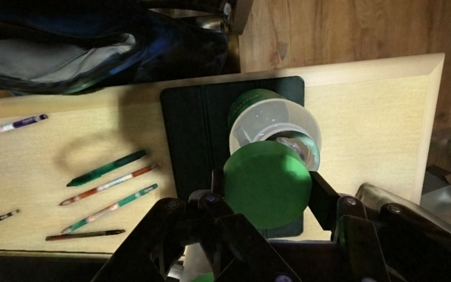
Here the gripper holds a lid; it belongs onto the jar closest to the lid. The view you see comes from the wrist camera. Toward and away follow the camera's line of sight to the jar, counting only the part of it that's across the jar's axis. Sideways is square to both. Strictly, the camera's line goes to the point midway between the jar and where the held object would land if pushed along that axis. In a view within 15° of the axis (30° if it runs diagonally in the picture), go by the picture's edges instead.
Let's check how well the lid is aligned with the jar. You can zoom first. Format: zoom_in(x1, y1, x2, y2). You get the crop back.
zoom_in(160, 30, 380, 250)
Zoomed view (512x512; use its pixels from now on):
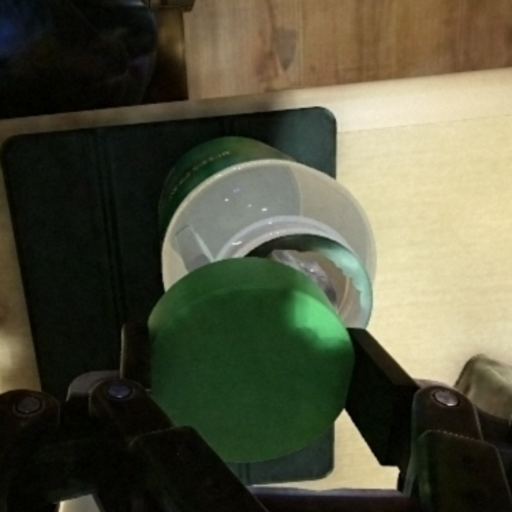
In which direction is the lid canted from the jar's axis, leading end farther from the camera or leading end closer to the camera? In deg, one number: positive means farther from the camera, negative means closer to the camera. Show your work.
If it were straight, the lid would be seen about 28° from end-on
It's seen about 32° from end-on
Its back end leans 32 - 28 = 4° farther from the camera, so its leading end points closer to the camera
Answer: -4
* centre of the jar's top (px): [296, 309]
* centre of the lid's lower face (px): [240, 346]
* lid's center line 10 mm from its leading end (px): [245, 364]
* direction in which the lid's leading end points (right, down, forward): [-0.01, -0.38, 0.93]
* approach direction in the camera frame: [-0.01, -0.30, 0.95]
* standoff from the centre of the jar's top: 4.9 mm
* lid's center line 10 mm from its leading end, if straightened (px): [246, 362]
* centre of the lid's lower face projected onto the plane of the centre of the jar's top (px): [237, 339]
